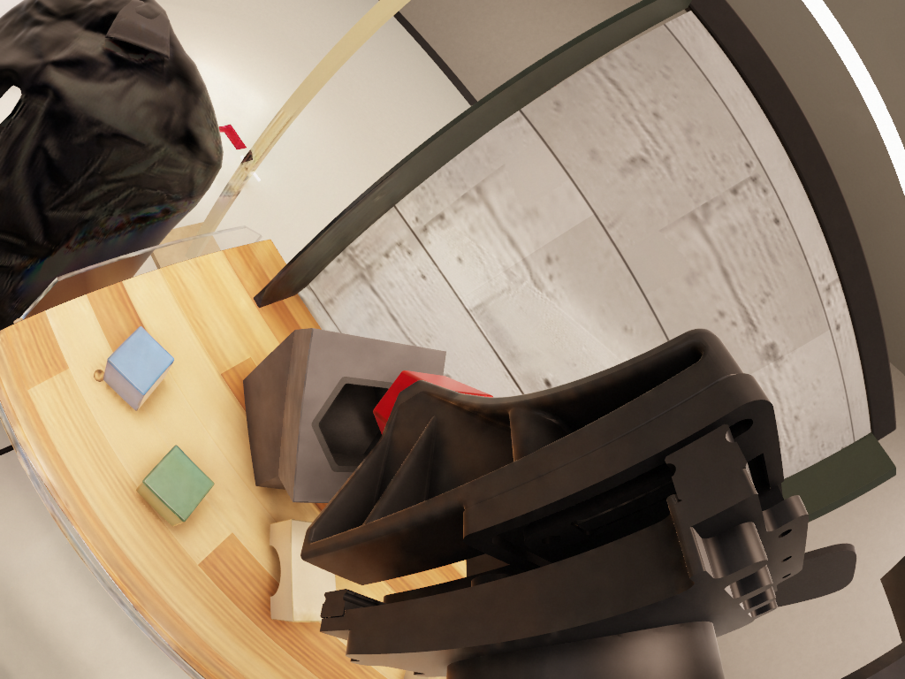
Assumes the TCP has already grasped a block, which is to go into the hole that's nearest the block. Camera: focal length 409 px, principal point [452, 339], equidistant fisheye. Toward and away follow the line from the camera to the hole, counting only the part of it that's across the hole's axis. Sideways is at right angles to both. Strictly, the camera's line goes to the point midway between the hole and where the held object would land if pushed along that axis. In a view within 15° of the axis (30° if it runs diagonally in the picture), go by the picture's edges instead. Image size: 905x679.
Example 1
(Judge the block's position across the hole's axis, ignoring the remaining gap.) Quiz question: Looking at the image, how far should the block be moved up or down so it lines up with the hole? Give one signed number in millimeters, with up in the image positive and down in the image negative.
-15.8 mm
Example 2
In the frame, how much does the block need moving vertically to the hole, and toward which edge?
15.8 mm, toward the bottom edge
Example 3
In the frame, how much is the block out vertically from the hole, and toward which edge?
15.8 mm, toward the top edge
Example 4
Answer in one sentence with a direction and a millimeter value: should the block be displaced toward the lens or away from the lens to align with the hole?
It should be displaced 10.6 mm toward the lens.
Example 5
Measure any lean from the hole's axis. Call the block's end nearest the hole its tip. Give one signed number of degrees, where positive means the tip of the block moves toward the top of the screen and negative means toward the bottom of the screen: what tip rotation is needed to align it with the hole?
-8
